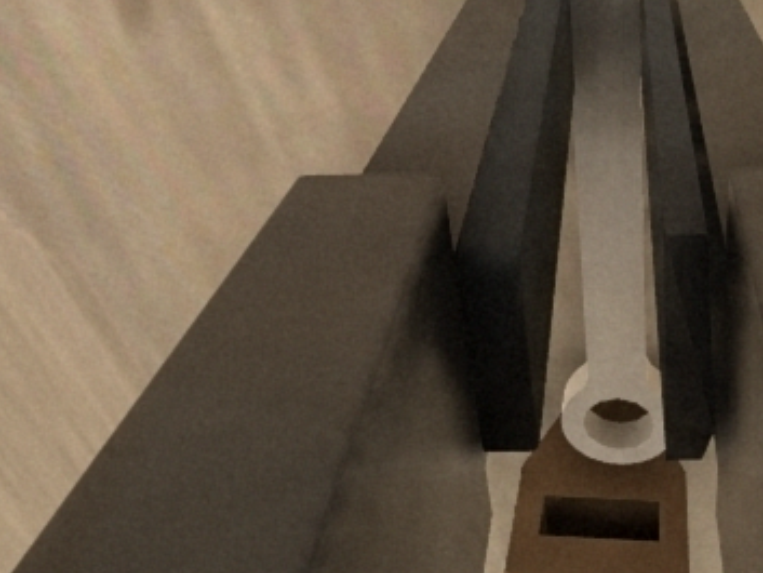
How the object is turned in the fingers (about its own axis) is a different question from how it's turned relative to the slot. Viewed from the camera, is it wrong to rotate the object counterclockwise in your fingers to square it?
No

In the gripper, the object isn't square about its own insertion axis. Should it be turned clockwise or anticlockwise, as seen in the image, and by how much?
anticlockwise, 2.2°

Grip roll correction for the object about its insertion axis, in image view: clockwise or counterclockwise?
counterclockwise

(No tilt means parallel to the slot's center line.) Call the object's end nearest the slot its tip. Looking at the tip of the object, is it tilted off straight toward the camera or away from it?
Toward

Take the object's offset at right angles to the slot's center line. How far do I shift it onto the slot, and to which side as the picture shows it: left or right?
3.3 mm to the left

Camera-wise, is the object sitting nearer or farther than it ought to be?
farther
